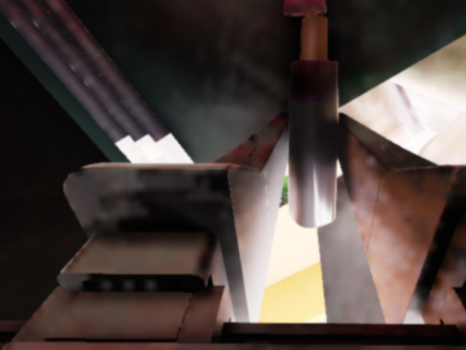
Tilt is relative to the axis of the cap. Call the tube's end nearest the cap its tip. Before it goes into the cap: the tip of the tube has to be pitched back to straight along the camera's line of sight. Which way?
Toward the lens

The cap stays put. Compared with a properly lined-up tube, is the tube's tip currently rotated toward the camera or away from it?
The tip is rotated 8° away from the camera.

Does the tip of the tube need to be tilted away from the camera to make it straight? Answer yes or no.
no

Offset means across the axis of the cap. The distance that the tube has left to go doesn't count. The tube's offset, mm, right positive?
4.3 mm

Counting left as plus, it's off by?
-4.3 mm

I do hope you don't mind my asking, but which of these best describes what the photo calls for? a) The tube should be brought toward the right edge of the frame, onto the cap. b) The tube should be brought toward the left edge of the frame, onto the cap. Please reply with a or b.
b
